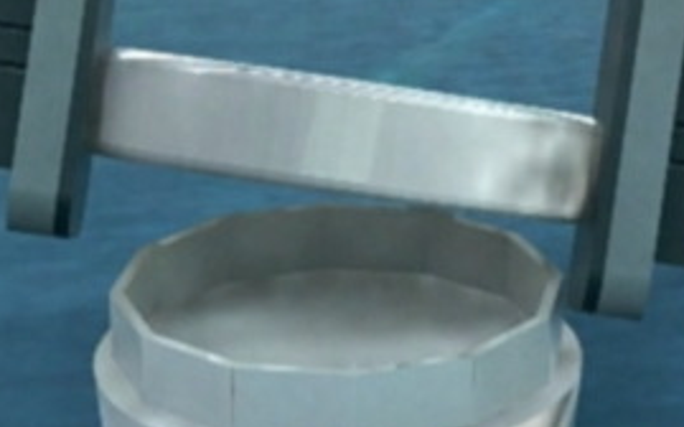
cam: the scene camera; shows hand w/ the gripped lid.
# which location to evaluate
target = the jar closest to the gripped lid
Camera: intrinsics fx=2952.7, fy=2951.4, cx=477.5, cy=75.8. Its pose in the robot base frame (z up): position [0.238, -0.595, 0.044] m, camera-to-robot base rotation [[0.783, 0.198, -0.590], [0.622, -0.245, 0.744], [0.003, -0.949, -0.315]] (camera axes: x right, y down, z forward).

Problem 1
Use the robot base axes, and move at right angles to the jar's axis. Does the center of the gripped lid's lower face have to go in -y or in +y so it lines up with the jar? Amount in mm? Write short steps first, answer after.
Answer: Move right ≈ 0.1 mm, along [0.75, 0.66, 0.00]
Move away from the camera ≈ 0.2 mm, along [-0.66, 0.75, 0.00]
y: 0.1 × 0.66 + 0.2 × 0.75 = 0.2 mm
=> +y, 0.2 mm
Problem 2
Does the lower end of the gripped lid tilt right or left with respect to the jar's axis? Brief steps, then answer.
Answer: Lower end at [336, 187]
10 mm back along its center line: [349, 97]
If it were straight, that would be at [335, 101]
The difference has a component of 14.5 px right
At about 9.18 px/mm, that's 14.5 / 9.18 = 1.6 mm
Its rear end leans asin(1.6 / 10) = 9° that way, so its lower end points left
=> left
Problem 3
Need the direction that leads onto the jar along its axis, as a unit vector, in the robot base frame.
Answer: [0.00, 0.00, -1.00]
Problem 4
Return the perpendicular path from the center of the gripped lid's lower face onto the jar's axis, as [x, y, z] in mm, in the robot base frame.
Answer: [-0.1, 0.2, 0.0]
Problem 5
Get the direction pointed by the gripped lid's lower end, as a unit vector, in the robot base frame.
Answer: [0.09, -0.35, -0.93]
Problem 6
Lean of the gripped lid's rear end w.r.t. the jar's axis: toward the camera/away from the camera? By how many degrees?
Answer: away, 19°
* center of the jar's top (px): [338, 282]
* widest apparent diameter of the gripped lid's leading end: 516 px
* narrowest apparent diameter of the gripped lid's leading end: 15 px
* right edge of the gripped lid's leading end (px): [590, 224]
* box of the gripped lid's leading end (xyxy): [80, 150, 591, 225]
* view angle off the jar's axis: 68°
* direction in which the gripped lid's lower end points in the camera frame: [-0.14, 0.99, -0.02]
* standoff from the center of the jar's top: 11.3 mm
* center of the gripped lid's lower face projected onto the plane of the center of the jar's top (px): [337, 283]
